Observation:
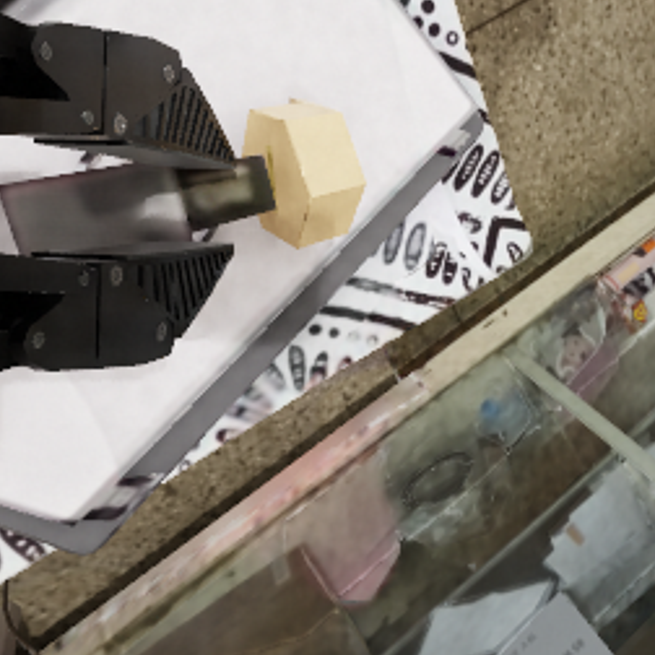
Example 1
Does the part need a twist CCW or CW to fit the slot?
It needs an 11° twist CW.

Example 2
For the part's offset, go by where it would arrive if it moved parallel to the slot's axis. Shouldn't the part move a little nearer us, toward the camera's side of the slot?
No
